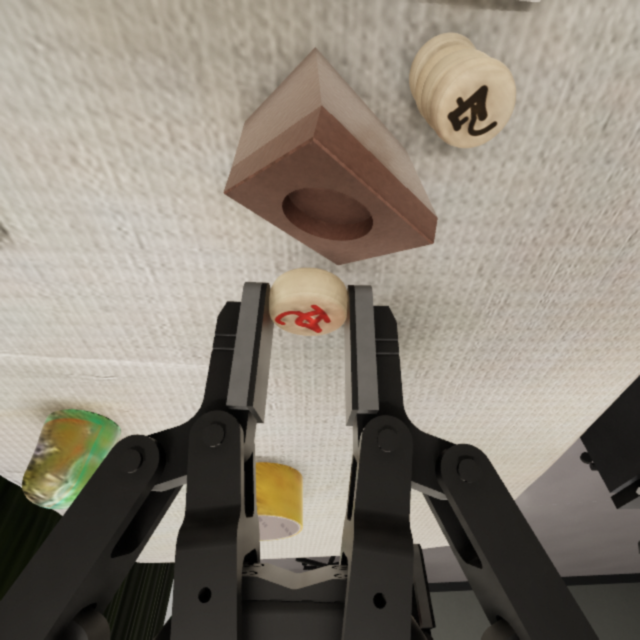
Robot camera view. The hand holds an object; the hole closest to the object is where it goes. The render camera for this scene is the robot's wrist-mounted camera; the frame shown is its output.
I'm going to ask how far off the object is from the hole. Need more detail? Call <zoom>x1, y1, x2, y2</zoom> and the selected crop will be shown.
<zoom>230, 190, 430, 390</zoom>
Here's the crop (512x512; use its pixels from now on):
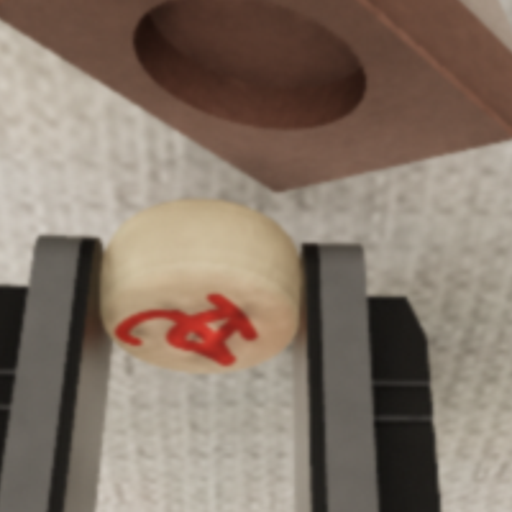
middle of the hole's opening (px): (248, 69)
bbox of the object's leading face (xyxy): [107, 191, 298, 306]
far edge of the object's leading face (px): (195, 305)
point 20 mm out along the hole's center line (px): (214, 210)
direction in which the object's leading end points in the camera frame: [0.02, -0.85, 0.53]
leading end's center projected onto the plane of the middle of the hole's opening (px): (245, 80)

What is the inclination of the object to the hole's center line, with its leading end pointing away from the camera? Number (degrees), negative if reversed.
+17

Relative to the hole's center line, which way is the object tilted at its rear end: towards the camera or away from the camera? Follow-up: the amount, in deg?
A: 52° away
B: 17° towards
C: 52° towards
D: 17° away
B

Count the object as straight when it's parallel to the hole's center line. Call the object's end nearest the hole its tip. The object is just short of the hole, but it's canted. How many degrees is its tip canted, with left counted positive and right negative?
+9°

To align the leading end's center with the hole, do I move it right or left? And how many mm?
0.0 mm

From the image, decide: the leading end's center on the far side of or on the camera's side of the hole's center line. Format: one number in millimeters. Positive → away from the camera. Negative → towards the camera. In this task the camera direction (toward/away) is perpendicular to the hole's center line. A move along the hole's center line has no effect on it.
+2.9
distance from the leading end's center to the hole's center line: 2.9 mm
